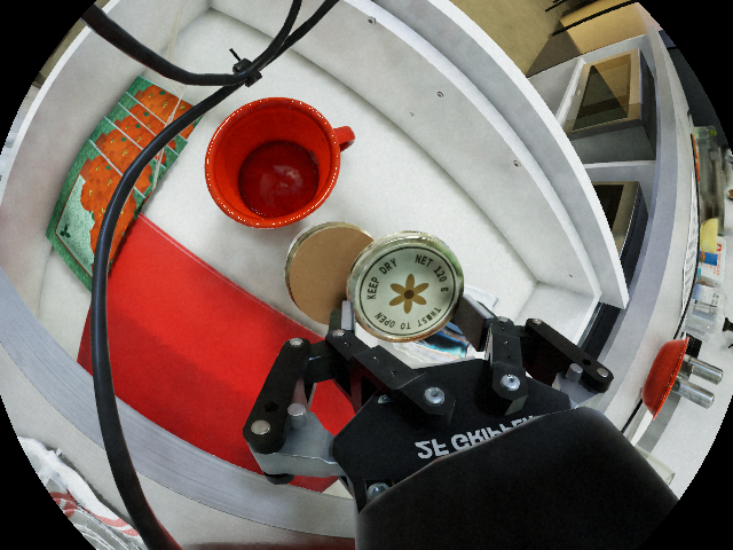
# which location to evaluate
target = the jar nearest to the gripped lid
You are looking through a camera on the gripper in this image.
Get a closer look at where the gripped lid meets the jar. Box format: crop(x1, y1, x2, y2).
crop(180, 150, 460, 430)
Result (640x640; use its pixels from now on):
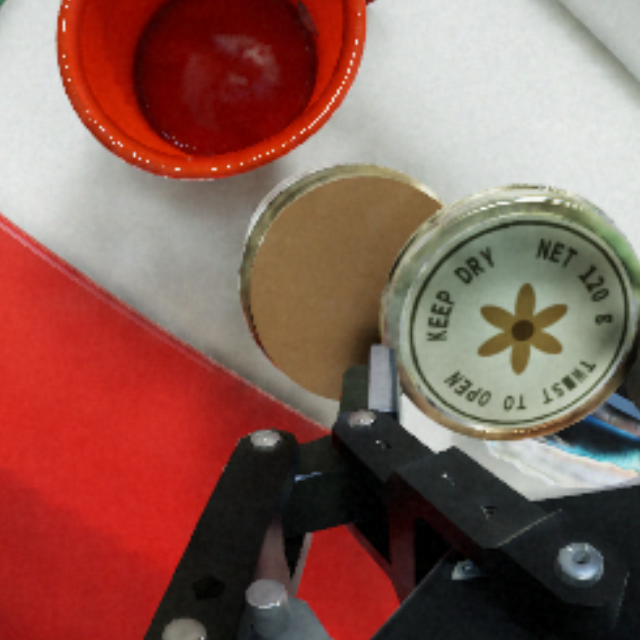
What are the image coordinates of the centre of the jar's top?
(366, 293)
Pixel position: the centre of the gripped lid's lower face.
(516, 317)
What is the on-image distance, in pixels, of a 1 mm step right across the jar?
3.4
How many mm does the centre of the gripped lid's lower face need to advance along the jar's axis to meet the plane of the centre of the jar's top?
Hard to tell at this size: about 14 to 32 mm. A closer look would settle it.
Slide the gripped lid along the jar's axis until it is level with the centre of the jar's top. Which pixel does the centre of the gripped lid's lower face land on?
(488, 300)
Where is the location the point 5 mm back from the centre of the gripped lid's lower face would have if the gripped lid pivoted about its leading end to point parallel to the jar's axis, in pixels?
(523, 321)
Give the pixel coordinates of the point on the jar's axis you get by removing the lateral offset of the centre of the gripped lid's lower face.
(381, 311)
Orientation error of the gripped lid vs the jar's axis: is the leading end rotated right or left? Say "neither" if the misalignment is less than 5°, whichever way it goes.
right
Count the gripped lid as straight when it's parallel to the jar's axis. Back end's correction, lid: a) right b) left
a
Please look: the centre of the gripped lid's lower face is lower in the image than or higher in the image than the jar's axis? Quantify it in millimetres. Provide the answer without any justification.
4 mm lower
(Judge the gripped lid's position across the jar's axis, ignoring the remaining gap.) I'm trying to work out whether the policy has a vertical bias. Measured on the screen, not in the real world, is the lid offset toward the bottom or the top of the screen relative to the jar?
Bottom
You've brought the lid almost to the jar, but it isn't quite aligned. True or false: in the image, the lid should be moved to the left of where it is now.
True
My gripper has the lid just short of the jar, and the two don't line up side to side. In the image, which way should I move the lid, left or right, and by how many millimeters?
Left, 37 mm
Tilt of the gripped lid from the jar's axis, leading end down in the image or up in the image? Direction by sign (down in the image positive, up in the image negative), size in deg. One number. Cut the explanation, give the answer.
-11.0
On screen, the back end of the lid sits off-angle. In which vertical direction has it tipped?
Down
